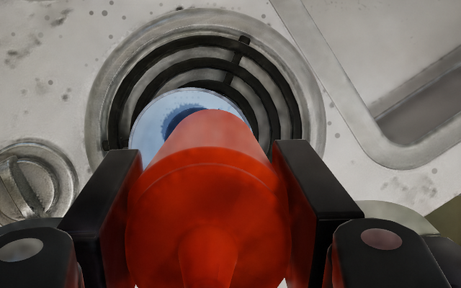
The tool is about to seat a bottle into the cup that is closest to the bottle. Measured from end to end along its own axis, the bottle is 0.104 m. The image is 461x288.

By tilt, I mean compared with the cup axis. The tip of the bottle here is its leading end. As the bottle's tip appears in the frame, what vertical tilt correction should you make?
Tip tilted down
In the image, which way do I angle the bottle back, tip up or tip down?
Tip down
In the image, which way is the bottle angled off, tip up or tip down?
Tip up
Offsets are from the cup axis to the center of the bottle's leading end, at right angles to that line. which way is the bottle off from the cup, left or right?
right
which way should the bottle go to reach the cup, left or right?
left
